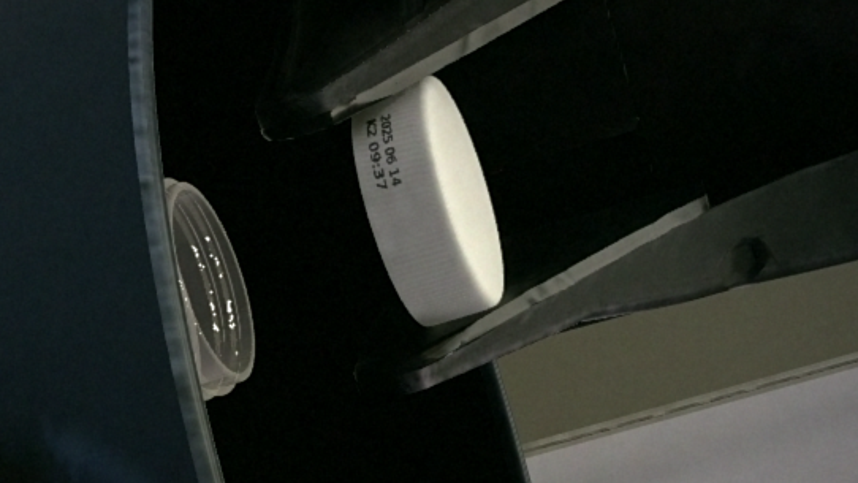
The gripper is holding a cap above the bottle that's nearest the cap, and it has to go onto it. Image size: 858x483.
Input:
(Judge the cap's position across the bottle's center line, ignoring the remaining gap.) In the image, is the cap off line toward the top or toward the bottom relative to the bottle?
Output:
Toward the top
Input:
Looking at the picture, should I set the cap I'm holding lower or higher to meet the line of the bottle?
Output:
lower
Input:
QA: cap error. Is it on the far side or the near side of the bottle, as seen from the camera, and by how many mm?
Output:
Far side, 5 mm
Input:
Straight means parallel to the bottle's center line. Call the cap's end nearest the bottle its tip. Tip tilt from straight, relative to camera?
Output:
2° away from the camera.
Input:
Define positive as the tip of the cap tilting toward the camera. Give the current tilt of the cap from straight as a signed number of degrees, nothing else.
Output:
-2
